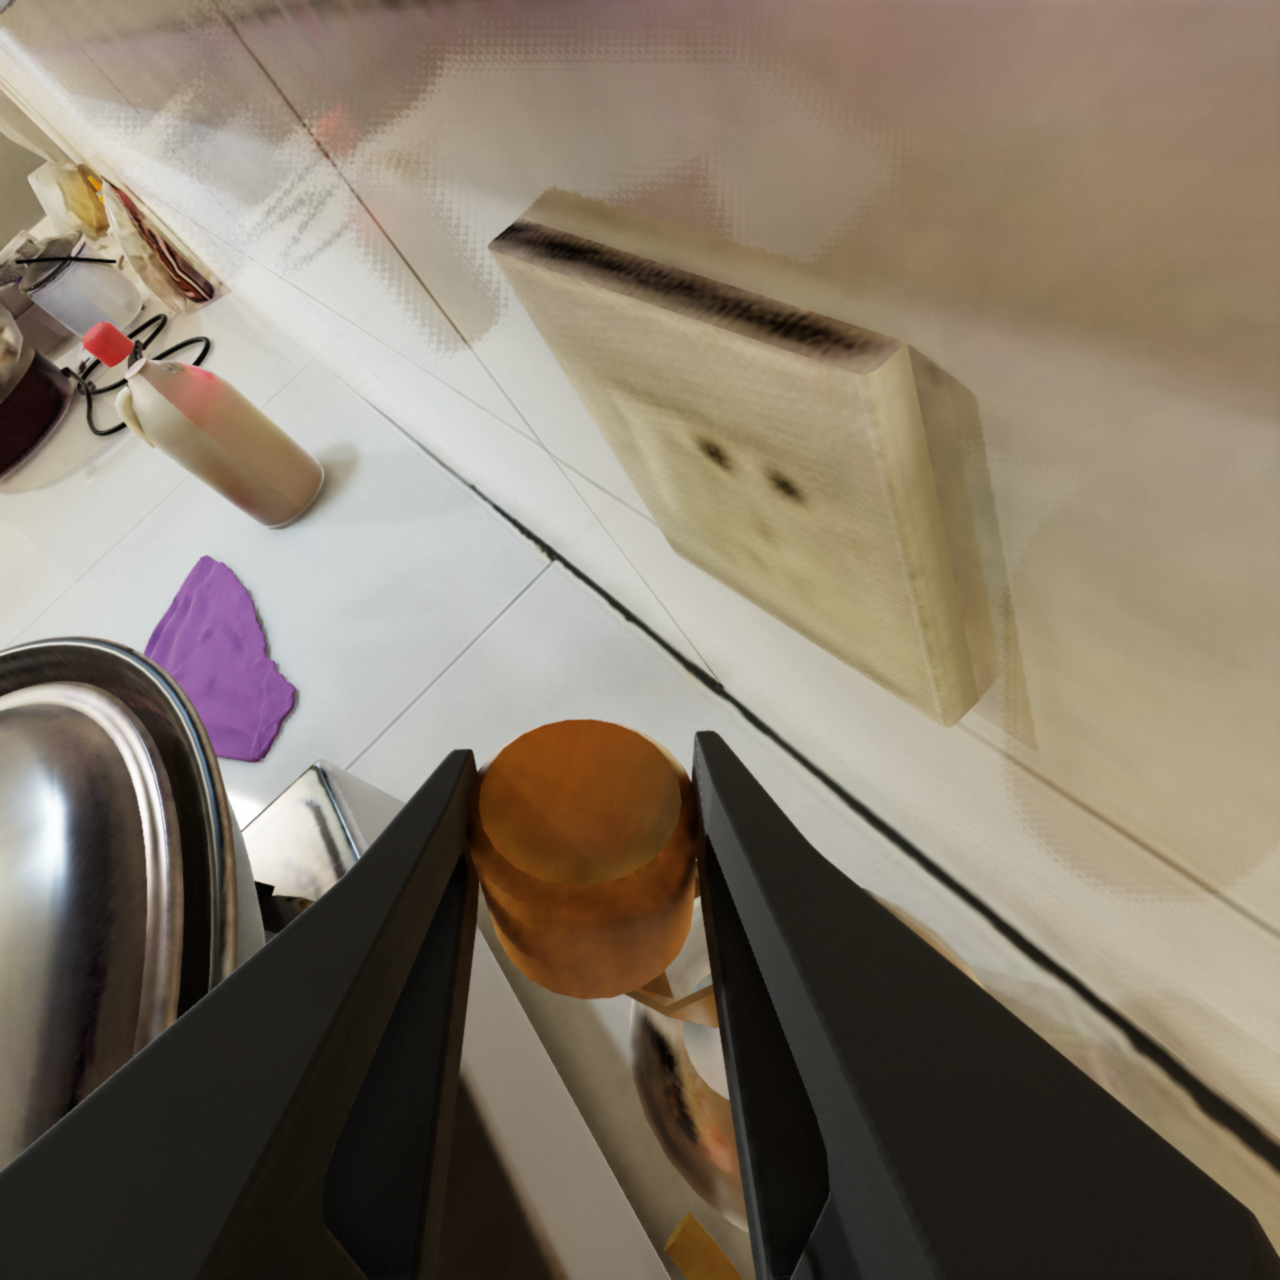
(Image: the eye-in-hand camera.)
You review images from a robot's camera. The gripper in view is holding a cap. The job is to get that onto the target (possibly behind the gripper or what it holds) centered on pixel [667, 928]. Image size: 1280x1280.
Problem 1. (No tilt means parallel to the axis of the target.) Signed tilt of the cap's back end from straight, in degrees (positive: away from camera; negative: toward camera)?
-17°
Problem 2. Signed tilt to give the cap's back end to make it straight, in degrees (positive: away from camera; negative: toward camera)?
+17°
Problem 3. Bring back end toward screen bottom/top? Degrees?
Toward screen bottom, 26°
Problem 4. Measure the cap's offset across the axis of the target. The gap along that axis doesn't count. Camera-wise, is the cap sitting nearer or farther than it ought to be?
farther
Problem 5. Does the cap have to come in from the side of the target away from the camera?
Yes
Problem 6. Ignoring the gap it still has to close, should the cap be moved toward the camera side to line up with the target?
Yes
